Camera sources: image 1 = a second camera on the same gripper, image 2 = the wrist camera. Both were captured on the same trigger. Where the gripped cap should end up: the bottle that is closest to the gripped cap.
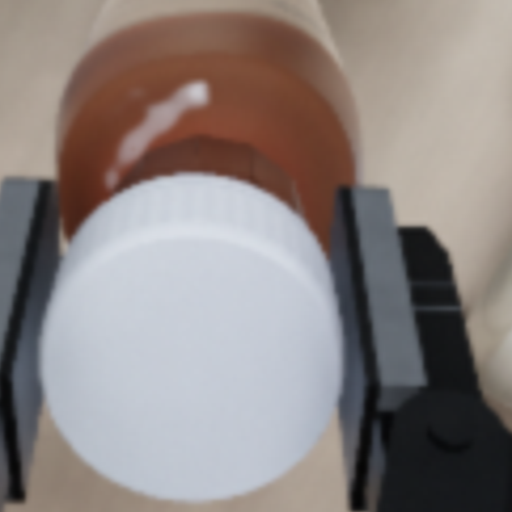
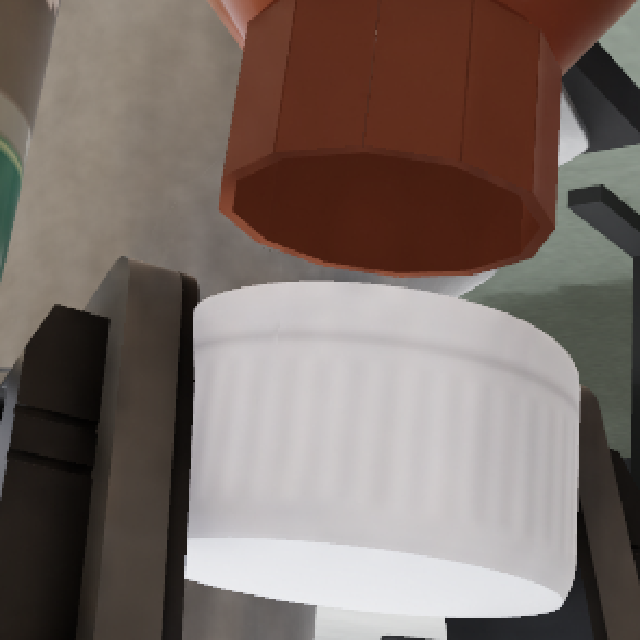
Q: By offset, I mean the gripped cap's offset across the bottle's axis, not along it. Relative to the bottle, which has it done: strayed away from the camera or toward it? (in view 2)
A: away

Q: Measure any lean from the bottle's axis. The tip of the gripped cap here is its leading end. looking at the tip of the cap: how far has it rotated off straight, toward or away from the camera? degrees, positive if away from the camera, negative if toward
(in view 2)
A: +2°

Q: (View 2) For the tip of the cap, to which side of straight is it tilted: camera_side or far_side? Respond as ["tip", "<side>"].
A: ["tip", "far_side"]

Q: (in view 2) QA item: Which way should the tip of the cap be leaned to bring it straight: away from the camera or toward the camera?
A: The tip should be leaned 2° toward the camera.
